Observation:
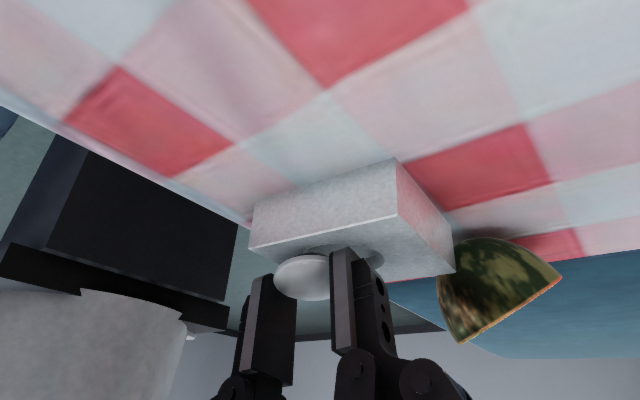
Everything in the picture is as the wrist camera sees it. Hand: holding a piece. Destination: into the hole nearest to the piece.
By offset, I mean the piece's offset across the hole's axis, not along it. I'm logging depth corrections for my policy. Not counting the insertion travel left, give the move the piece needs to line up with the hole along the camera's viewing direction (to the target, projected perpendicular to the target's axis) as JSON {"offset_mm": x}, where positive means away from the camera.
{"offset_mm": -1.9}
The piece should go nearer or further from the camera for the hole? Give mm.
Nearer, 1.9 mm.
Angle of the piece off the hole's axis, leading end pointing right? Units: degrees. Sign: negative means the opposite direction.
-3
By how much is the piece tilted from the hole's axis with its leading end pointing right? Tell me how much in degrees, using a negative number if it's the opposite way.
-3
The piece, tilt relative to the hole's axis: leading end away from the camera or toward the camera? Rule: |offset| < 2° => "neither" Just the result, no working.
Away
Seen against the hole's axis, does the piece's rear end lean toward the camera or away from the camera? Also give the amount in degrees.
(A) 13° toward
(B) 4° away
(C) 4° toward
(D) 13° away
A
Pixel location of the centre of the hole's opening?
(342, 260)
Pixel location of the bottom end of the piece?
(311, 266)
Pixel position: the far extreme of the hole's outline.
(340, 273)
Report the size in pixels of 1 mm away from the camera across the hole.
0.9
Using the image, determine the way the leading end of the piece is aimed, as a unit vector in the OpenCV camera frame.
[0.00, -0.73, 0.68]
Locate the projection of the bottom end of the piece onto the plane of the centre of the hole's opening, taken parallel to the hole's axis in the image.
(312, 260)
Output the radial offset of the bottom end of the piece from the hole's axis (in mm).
12.5 mm
